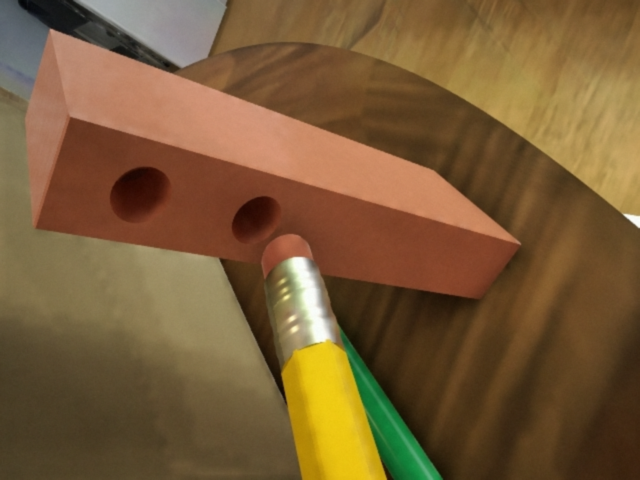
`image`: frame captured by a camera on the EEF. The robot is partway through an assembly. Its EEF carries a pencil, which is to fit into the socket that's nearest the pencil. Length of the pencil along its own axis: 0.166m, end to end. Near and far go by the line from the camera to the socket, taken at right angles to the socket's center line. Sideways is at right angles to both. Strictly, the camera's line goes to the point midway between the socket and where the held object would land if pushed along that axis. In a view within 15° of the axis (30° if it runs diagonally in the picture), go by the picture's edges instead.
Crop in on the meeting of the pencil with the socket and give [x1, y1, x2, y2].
[120, 50, 480, 410]
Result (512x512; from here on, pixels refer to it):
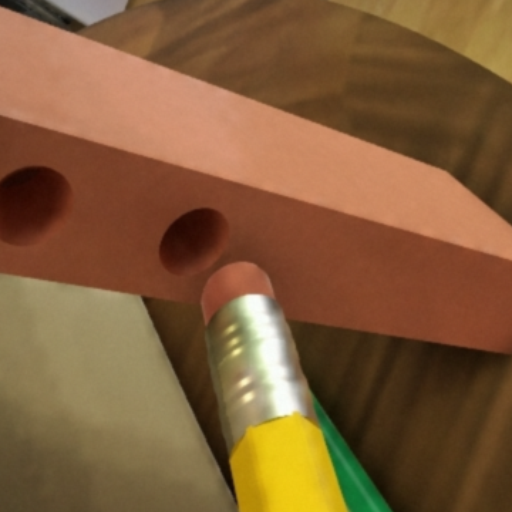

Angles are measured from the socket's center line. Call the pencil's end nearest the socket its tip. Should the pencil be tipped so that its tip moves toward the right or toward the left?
Its tip should move toward the left.

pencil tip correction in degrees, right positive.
-12

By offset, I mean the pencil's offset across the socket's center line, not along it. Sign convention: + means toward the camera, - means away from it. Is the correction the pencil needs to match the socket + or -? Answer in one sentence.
The correction is -.

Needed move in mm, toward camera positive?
-2 mm

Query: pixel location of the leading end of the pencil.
(233, 285)

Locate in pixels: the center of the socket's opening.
(194, 242)

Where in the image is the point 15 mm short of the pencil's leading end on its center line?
(266, 410)

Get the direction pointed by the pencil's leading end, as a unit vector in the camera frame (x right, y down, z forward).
[-0.22, -0.63, 0.74]

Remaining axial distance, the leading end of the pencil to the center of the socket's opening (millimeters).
11 mm

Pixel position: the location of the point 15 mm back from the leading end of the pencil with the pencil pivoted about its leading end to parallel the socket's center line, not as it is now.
(305, 397)

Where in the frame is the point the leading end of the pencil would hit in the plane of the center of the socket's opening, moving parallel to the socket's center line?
(193, 222)

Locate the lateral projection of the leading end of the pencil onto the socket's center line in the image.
(234, 306)
